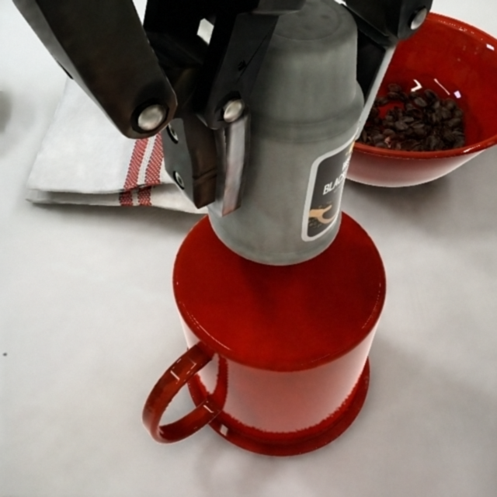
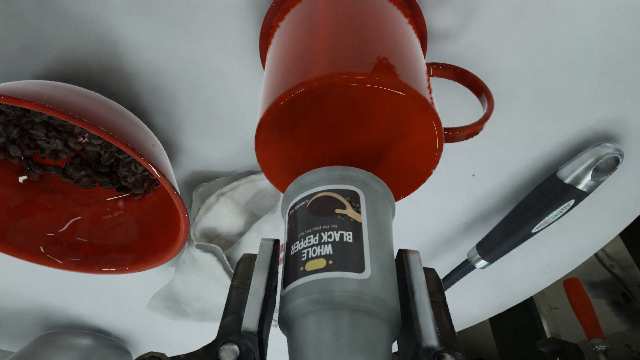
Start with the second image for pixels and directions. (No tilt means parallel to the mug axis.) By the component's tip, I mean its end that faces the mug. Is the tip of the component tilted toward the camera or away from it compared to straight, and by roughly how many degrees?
Away from the camera, 4°

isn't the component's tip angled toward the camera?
no

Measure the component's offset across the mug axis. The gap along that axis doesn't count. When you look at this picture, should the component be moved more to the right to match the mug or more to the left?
right

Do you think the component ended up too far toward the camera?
No

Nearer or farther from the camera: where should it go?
nearer

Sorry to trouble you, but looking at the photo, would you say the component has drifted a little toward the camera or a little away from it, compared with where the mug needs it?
away
